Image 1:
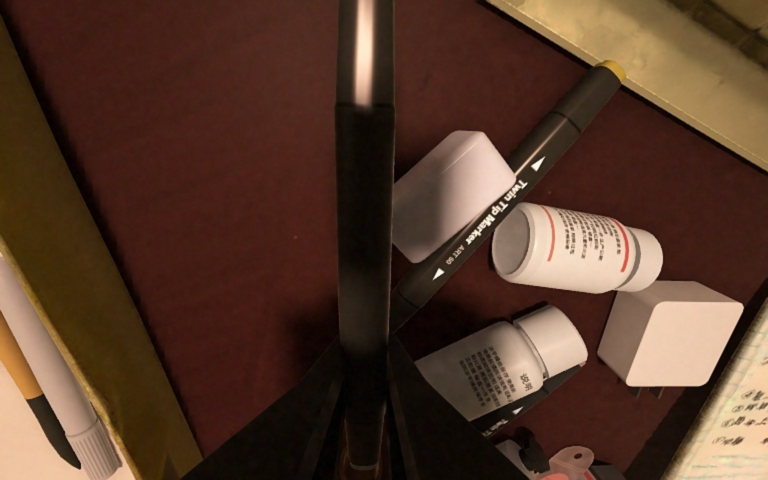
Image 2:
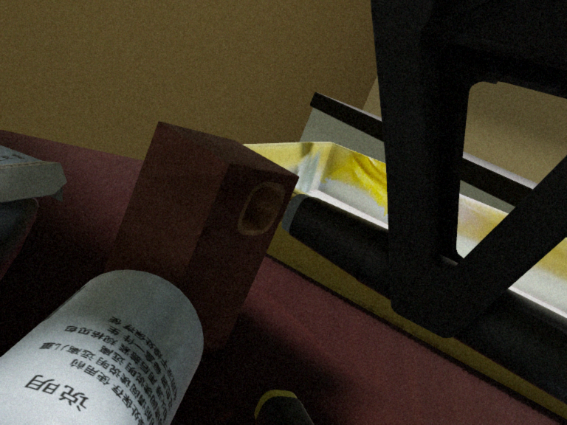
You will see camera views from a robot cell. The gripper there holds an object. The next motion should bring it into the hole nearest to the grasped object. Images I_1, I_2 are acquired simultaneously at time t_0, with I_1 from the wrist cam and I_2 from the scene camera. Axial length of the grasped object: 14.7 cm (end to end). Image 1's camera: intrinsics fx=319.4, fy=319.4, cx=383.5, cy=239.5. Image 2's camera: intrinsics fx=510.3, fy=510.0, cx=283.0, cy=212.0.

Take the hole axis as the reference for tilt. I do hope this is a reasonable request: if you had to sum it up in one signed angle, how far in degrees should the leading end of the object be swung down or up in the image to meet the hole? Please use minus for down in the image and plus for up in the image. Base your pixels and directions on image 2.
+2.8°
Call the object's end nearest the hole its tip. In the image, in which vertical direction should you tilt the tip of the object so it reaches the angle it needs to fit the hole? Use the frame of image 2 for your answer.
Up
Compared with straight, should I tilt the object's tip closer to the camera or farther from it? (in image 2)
Farther from the camera.
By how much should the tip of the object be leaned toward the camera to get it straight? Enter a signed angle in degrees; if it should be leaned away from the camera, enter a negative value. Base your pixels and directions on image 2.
-5.0°
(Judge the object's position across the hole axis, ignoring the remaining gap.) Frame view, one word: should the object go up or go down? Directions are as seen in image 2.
down
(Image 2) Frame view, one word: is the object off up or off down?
up
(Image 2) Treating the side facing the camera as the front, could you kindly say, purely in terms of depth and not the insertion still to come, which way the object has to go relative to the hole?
Toward the back
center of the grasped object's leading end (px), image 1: [364, 456]
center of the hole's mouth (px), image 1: [361, 463]
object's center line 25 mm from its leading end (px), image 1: [364, 406]
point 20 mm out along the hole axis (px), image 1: [366, 426]
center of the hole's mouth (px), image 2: [262, 209]
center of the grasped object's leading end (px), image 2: [294, 211]
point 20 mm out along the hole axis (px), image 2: [314, 242]
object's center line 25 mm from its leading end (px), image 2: [372, 253]
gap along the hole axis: 10.4 mm
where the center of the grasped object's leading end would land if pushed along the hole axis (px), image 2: [267, 194]
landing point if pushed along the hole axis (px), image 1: [361, 475]
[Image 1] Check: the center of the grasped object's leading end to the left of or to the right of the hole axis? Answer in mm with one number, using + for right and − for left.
0.8
